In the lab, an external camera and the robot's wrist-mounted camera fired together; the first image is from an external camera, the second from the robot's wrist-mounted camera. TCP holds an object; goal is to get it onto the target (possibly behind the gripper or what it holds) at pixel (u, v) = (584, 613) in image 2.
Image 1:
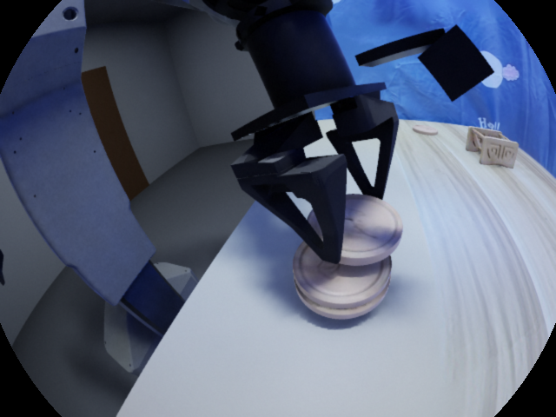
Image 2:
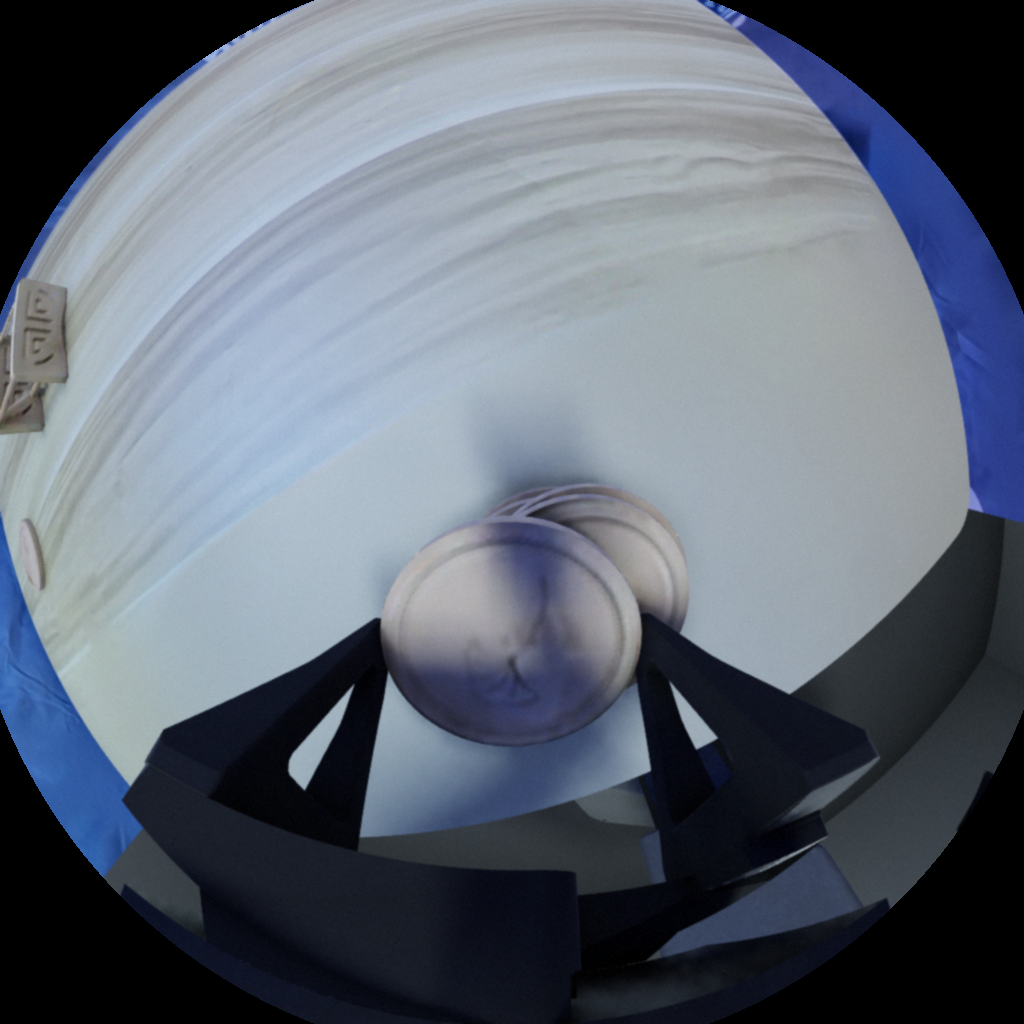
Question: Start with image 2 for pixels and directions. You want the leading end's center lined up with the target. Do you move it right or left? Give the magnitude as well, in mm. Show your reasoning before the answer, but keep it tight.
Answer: Leading end at [510, 639], target at [584, 613]
Gap along the axis ≈ 10.8 mm
Pushed straight on, it lands at [510, 624]
Its miss has a component of 74.2 px left
Scale that way ≈ 2.97 px/mm
Offset = 74.2 / 2.97 = 25.0 mm
Answer: Right, 25.0 mm

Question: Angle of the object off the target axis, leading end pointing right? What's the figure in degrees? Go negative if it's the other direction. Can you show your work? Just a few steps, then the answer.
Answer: Leading end at [510, 639]
10 mm back along its center line: [510, 656]
If it were straight, that would be at [510, 656]
The difference has a component of 0.4 px left
At about 3.46 px/mm, that's 0.4 / 3.46 = 0.1 mm
Its tail end leans asin(0.1 / 10) = 1° that way, so its leading end points right
Answer: 1
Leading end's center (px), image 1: [354, 228]
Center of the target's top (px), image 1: [342, 258]
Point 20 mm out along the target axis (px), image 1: [342, 240]
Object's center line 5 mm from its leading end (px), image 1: [354, 223]
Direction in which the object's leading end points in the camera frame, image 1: [0.19, 0.81, 0.56]
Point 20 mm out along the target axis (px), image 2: [596, 641]
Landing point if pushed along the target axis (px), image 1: [353, 237]
